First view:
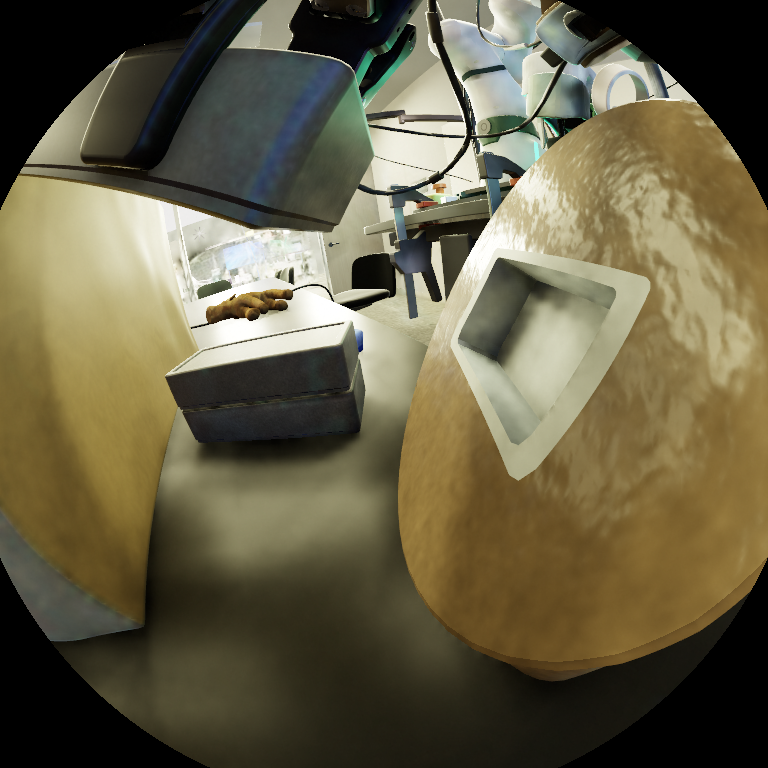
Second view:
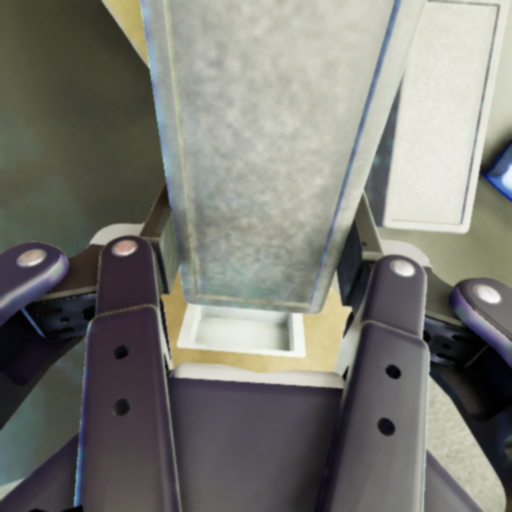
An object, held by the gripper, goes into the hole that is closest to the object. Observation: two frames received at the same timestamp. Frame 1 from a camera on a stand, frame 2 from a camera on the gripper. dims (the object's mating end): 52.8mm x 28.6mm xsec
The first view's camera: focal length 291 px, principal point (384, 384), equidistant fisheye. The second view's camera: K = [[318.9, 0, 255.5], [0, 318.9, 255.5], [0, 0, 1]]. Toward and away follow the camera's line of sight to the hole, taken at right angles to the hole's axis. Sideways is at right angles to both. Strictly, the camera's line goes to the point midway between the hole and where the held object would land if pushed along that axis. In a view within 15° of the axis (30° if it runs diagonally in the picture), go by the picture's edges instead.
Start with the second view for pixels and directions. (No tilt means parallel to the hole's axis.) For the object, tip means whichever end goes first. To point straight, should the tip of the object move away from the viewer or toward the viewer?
toward

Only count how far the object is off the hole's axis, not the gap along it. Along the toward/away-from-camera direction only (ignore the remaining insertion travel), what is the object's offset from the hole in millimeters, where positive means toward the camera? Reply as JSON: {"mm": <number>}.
{"mm": 15.1}

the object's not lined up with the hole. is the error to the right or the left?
to the right

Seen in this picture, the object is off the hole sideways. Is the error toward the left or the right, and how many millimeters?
Toward the right, 3.8 mm
